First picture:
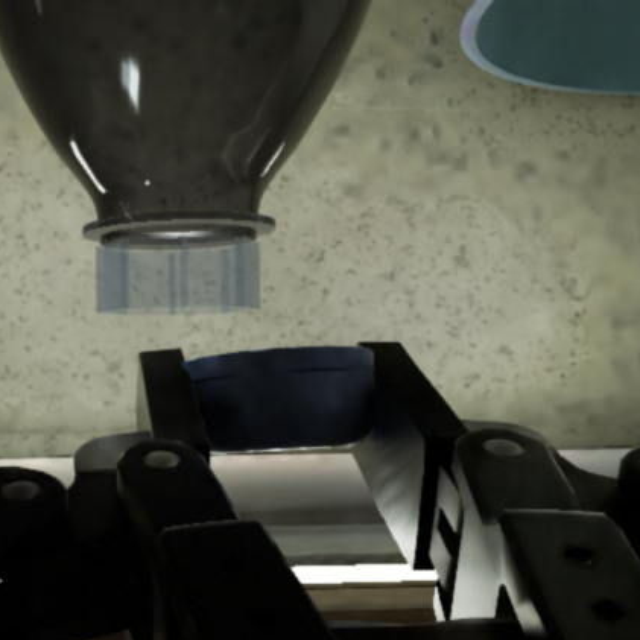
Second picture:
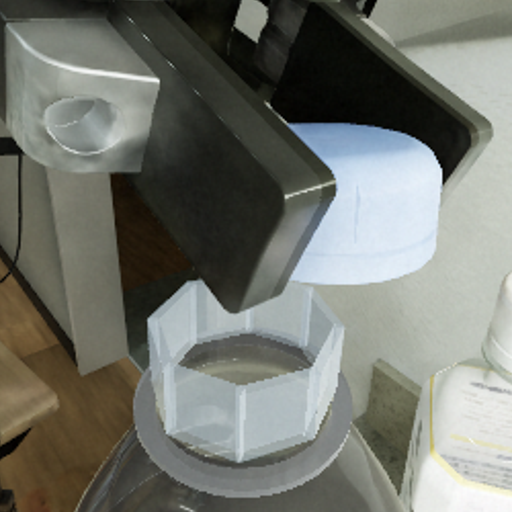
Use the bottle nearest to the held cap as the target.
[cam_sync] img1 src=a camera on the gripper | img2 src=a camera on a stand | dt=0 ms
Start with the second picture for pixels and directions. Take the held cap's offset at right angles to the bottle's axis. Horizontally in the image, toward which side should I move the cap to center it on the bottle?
The left.
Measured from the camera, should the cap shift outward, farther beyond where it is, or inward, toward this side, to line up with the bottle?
Inward
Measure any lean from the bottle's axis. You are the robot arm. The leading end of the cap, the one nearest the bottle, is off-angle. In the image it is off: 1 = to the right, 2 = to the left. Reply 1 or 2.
1
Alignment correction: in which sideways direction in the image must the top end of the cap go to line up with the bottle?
Right
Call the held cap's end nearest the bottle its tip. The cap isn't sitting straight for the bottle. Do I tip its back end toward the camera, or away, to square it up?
Toward
